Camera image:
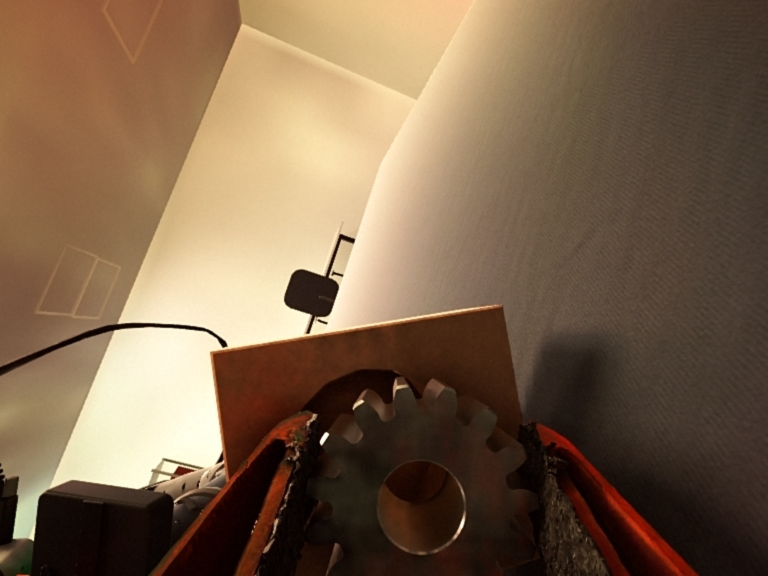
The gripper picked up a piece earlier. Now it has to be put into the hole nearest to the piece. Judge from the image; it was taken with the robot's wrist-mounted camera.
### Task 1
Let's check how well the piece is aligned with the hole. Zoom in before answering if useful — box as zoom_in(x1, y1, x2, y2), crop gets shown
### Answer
zoom_in(130, 136, 570, 576)
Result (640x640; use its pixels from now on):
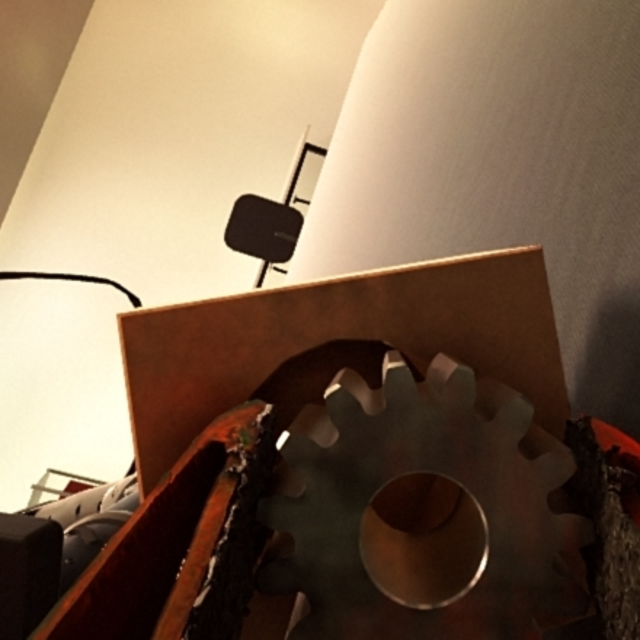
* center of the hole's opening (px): (353, 465)
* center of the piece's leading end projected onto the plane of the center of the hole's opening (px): (399, 468)

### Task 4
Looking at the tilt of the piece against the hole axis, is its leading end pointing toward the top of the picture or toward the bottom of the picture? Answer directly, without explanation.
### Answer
down

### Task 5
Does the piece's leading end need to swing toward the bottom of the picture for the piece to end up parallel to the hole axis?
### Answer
no
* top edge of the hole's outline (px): (353, 337)
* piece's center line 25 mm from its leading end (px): (423, 538)
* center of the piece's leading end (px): (412, 482)
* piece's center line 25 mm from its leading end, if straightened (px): (472, 545)
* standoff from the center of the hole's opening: 7.9 mm
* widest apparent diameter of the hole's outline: 263 px
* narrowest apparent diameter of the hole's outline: 240 px
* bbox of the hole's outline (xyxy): [225, 339, 470, 598]

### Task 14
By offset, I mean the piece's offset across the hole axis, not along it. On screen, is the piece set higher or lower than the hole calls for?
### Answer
lower

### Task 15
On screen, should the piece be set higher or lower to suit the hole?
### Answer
higher

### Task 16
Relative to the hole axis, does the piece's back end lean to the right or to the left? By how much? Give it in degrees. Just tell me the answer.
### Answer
left, 14 degrees

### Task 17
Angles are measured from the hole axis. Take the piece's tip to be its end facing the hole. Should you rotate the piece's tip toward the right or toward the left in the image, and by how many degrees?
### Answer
Toward the left, 14°
